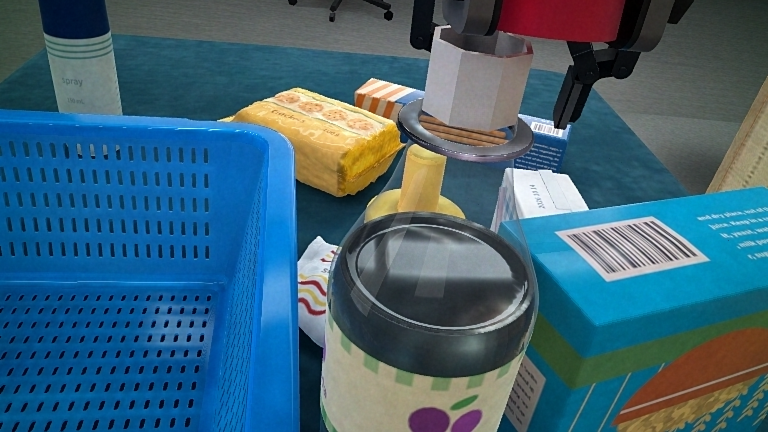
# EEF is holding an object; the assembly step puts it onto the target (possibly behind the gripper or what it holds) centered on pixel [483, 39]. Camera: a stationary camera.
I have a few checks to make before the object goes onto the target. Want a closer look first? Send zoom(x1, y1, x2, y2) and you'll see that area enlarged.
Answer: zoom(280, 0, 690, 410)
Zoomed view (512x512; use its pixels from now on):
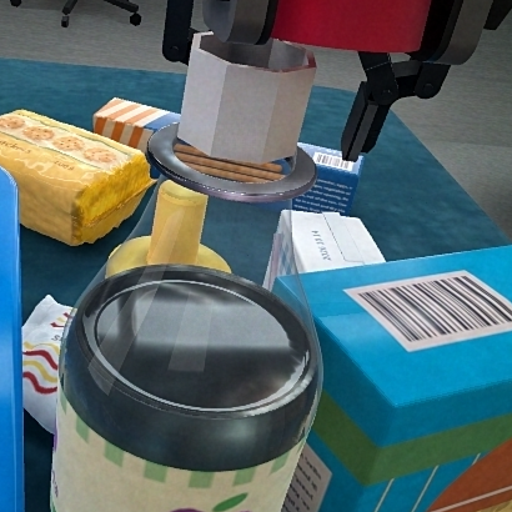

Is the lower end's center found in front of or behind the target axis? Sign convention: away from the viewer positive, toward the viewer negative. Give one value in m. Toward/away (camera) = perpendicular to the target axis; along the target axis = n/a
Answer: -0.002

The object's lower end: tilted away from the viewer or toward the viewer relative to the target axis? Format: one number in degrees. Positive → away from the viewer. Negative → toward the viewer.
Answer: -8

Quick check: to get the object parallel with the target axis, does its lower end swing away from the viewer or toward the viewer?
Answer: Away

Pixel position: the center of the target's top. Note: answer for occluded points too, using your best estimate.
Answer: [253, 49]

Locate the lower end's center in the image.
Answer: [331, 36]

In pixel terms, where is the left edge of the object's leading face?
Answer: [247, 27]

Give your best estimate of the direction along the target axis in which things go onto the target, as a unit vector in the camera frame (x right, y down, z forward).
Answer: [-0.11, 0.83, 0.55]

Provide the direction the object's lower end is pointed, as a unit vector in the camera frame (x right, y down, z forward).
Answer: [-0.09, 0.90, 0.42]

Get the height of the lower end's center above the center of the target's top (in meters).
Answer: 0.005 m

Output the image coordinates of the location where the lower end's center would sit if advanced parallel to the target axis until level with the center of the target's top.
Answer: [323, 66]

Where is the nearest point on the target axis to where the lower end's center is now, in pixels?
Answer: [259, 20]
